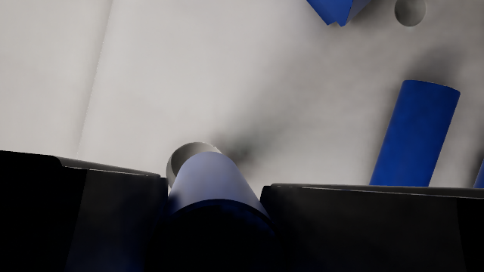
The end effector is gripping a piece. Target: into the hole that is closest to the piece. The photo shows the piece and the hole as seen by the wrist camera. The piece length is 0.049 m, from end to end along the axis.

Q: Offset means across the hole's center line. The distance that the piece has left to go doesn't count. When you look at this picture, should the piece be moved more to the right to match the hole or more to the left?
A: left
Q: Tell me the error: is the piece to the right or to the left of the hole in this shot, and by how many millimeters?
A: To the right, 3.0 millimeters
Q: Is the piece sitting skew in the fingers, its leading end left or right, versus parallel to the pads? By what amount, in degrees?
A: 0°
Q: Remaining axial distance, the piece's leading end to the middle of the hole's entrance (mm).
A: Can't tell exactly from nearly end-on: probably 6 to 17 mm. A look from the side would settle it.
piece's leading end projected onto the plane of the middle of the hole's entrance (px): x=208, y=172
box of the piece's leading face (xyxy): [176, 151, 241, 215]
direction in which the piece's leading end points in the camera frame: [-0.11, -0.06, 0.99]
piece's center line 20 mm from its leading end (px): x=211, y=204
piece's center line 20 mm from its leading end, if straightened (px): x=210, y=212
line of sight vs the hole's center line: 14°
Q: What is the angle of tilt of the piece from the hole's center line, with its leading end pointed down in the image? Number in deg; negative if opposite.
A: 5
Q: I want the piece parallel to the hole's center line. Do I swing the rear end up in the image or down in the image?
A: down
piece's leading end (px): x=209, y=183
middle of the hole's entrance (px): x=197, y=172
